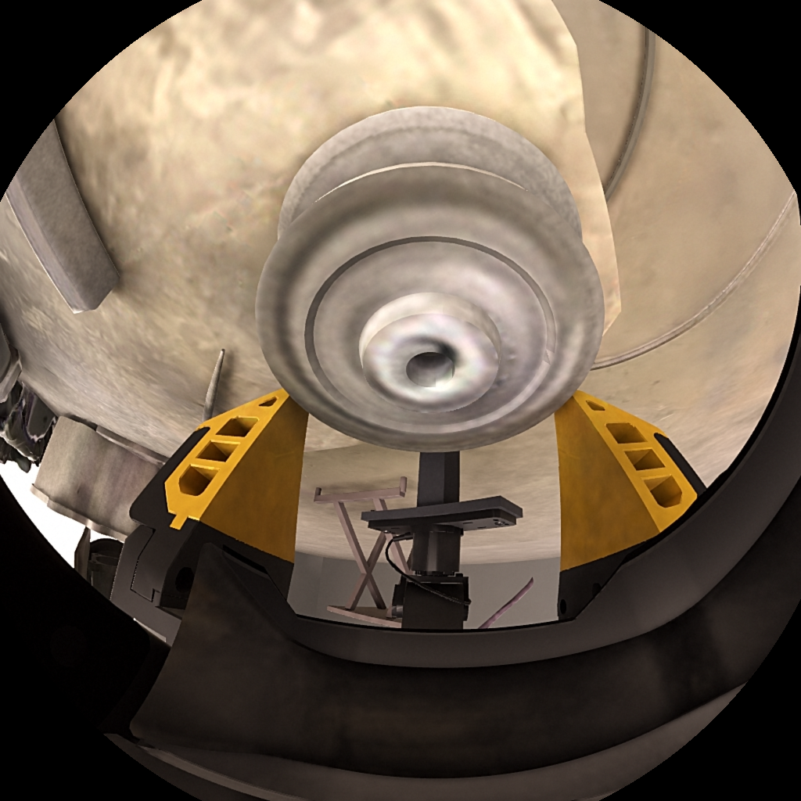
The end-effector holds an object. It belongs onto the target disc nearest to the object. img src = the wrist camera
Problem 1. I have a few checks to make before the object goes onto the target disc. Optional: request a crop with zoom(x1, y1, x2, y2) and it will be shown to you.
zoom(210, 0, 690, 480)
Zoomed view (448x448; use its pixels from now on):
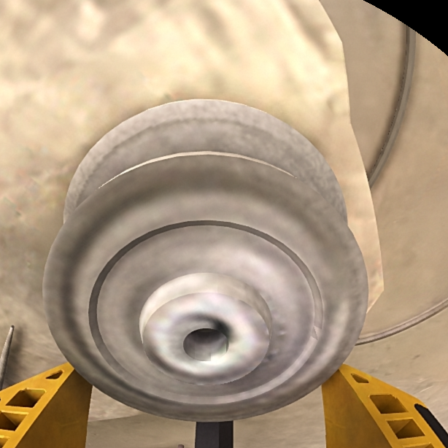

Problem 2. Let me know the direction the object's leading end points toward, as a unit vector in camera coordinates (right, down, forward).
[0.07, -0.76, 0.65]

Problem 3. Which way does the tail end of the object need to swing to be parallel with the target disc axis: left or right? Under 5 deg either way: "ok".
ok

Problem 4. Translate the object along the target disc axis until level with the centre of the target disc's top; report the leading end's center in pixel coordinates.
[206, 277]

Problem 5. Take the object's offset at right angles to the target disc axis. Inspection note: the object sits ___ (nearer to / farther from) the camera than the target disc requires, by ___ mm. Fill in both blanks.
Farther from, 10.2 mm

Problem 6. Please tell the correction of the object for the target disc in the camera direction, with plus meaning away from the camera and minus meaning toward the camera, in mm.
-10.2 mm

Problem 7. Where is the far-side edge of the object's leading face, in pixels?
[202, 406]

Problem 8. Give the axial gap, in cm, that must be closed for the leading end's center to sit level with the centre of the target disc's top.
1.98 cm

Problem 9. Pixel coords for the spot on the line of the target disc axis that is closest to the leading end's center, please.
[204, 291]

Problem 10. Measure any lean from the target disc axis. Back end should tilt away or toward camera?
away

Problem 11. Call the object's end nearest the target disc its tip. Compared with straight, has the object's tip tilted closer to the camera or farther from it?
Farther from the camera.

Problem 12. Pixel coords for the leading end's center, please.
[205, 316]

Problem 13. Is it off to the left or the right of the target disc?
right

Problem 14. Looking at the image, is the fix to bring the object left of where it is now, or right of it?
The fix is to bring it left.

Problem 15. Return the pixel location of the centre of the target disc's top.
[205, 253]

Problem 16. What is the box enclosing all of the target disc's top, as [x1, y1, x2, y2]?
[69, 112, 341, 341]
